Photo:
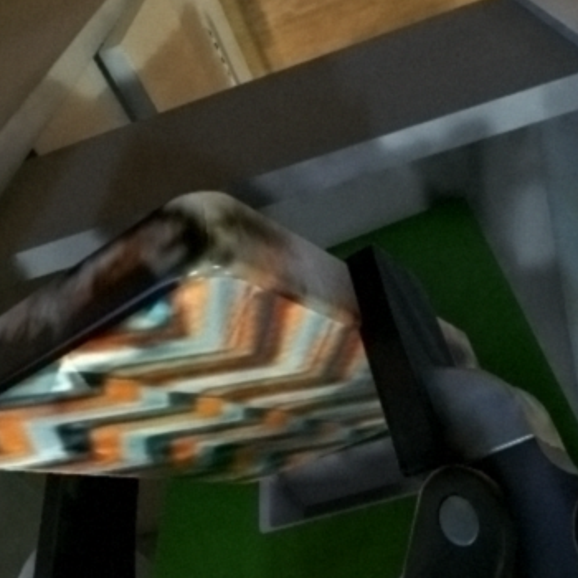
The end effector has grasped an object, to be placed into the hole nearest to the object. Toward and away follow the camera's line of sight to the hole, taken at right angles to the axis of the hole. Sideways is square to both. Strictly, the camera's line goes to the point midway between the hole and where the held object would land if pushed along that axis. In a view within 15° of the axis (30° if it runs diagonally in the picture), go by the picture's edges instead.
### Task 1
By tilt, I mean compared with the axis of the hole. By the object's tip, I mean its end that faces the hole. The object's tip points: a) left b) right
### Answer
b
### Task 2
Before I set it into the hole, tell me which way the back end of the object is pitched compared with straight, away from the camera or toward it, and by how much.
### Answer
Toward the camera by 11.9°
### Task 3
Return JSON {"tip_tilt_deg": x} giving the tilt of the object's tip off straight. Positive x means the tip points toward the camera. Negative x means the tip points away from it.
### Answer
{"tip_tilt_deg": -11.9}
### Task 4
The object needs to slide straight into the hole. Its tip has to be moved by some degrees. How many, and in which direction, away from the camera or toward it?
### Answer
11.9 degrees, toward the camera.
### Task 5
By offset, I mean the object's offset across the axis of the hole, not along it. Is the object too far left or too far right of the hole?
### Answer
right
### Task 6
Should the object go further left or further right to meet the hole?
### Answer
left
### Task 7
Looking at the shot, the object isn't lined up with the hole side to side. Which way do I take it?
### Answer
Left
